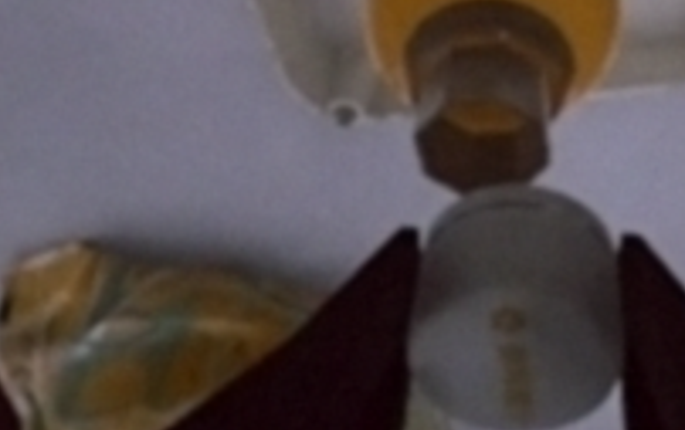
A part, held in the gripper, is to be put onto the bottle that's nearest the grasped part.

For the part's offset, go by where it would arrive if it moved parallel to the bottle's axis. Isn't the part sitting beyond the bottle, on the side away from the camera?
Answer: Yes
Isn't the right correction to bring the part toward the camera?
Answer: Yes
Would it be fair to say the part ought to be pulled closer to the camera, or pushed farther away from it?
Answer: pulled
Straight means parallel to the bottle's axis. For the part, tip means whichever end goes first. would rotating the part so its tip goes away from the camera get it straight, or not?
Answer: no
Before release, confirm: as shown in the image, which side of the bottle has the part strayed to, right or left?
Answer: Right
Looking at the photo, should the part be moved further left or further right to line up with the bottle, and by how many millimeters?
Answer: Further left, 7 mm
